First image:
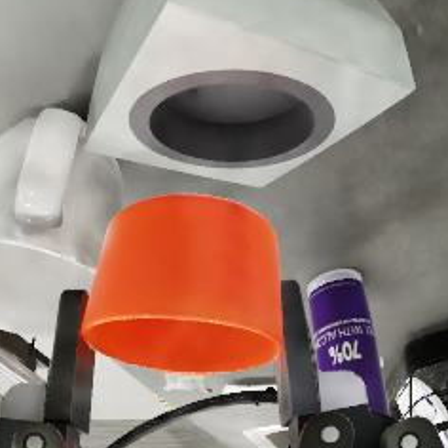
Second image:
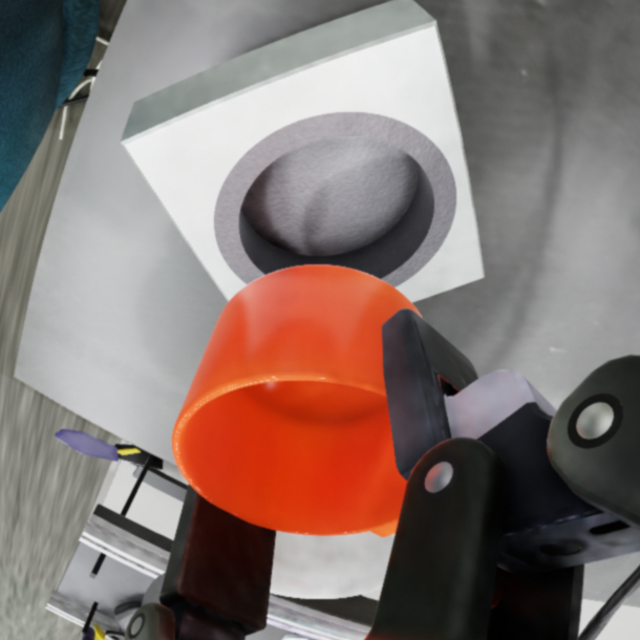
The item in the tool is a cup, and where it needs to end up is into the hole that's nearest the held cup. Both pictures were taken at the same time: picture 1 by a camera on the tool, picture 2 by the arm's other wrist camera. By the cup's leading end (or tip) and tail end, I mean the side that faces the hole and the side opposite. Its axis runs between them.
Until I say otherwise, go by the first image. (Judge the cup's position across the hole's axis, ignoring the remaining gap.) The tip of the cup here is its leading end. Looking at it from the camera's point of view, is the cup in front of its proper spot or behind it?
front
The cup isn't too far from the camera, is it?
No, it isn't.
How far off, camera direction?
2.9 mm too close to the camera.
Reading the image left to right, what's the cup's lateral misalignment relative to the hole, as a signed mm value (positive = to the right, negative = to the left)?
-11.4 mm
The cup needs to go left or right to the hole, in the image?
Right
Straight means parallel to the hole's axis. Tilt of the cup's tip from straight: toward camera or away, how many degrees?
Away, 16°
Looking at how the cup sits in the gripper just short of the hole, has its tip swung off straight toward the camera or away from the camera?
Its tip has swung 16° away from the camera.
